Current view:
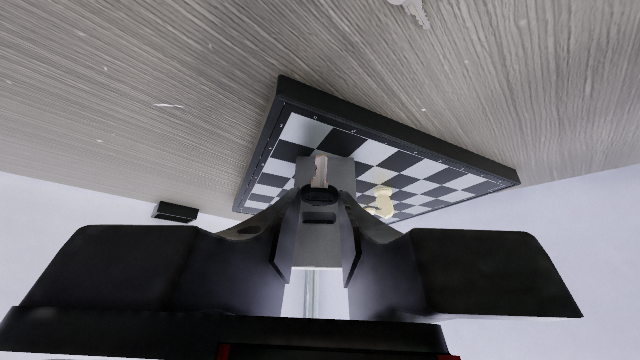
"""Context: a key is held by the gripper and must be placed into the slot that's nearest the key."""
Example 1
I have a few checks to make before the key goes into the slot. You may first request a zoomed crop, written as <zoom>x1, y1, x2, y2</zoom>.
<zoom>250, 140, 380, 270</zoom>
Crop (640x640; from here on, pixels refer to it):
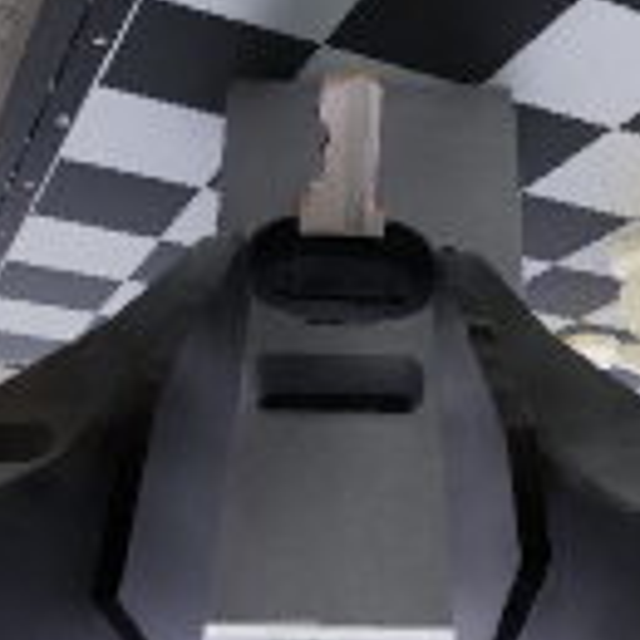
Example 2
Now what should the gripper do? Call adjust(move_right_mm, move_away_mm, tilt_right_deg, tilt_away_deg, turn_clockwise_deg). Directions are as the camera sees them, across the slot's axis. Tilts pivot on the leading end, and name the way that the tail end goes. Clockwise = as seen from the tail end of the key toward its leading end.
adjust(-0.6, -1.9, 0, -1, -2)
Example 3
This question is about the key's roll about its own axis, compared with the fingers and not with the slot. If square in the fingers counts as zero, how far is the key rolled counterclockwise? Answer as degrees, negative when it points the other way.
-2
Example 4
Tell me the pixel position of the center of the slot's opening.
(335, 382)
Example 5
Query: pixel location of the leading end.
(340, 309)
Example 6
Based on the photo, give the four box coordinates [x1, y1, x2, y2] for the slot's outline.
[244, 351, 425, 413]
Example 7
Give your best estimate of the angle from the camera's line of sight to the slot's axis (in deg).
16°
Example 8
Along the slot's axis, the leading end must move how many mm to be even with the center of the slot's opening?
Unclear from this far: probably 28 to 48 mm. A closer look would help.
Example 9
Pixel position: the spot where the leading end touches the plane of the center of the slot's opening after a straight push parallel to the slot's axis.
(338, 372)
